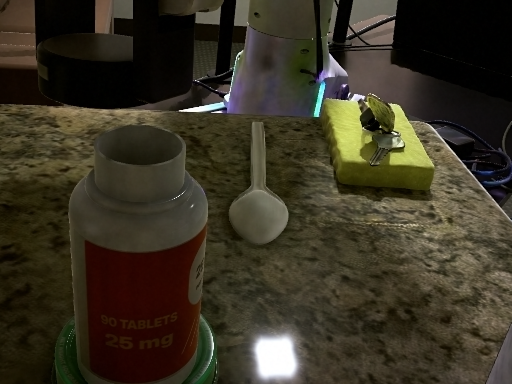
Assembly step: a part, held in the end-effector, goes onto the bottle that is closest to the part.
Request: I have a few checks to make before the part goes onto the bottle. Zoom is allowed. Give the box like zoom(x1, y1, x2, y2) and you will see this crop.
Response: zoom(0, 0, 270, 270)
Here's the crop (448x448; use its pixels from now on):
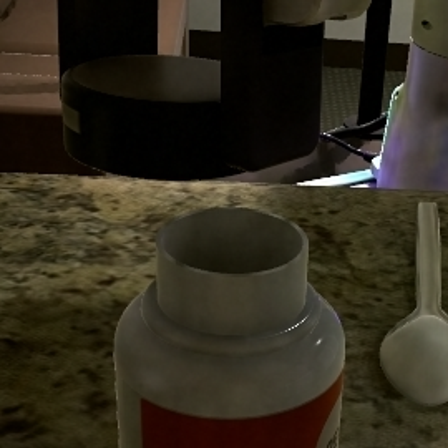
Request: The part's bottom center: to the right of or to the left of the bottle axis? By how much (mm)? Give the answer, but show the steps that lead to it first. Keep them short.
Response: Bottom at (170, 148), bottle at (233, 239)
Gap along the axis ≈ 19.3 mm
Pushed straight on, it lands at (171, 234)
Its miss has a component of 61.3 px to the left
Scale that way ≈ 4.88 px/mm
Offset = 61.3 / 4.88 = 12.6 mm
Answer: 12.6 mm left
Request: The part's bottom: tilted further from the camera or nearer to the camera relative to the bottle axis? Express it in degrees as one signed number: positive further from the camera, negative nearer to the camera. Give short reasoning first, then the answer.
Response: If it were straight, the part would be seen about 67° from end-on
It's seen about 72° from end-on
Its top leans 72 - 67 = 5° further from the camera, so its bottom points nearer to the camera
Answer: -5
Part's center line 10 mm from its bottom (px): (169, 99)
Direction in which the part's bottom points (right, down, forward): [-0.10, 0.89, 0.44]
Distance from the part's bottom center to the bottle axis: 12.7 mm
